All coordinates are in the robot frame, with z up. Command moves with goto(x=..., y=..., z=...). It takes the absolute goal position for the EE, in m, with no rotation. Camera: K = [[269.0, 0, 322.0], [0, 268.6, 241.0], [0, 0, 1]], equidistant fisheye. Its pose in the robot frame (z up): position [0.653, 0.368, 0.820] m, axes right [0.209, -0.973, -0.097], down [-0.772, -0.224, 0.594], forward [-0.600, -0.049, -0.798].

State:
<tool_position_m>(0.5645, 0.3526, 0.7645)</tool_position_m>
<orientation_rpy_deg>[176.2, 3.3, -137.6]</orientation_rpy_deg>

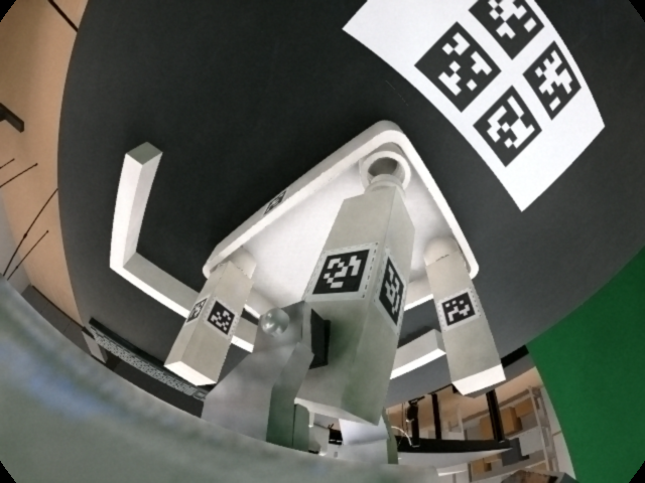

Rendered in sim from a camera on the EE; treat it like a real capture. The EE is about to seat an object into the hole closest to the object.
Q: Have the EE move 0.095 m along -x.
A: goto(x=0.4695, y=0.3526, z=0.7645)

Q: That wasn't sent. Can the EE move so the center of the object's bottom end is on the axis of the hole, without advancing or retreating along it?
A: goto(x=0.5680, y=0.3529, z=0.7645)
